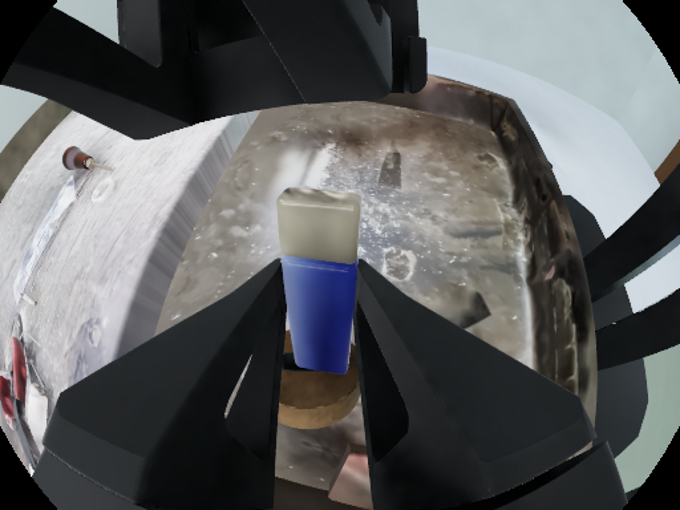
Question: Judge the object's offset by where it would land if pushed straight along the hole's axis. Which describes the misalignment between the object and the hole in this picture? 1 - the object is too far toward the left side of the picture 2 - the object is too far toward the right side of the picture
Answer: 2

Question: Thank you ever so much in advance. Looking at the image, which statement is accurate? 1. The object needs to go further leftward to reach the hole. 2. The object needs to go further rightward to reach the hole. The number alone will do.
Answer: 1

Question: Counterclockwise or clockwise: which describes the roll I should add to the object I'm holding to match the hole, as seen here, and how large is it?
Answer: Counterclockwise, 11°.

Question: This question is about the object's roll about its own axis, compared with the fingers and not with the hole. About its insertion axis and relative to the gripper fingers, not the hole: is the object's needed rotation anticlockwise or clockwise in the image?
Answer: anticlockwise

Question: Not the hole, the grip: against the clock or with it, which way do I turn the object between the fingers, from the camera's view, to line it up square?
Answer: against

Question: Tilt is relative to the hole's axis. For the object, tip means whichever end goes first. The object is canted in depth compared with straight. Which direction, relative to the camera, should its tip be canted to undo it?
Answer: Toward the camera

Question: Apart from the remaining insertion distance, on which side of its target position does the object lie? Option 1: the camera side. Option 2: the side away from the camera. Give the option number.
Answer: 1
